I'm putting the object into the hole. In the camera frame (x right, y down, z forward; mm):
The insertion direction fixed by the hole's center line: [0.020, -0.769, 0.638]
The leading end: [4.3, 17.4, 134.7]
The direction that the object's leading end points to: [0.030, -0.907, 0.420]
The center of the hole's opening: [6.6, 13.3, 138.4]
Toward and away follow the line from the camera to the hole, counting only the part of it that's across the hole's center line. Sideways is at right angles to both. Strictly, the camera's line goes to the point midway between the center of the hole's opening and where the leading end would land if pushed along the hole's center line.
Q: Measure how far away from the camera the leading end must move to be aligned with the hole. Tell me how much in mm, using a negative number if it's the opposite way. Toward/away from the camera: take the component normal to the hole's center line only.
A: 0
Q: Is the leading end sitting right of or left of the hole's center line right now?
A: Left
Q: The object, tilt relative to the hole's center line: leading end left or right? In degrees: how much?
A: Right, 1 degree
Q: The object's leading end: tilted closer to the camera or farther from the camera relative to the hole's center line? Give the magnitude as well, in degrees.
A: Closer, 15 degrees
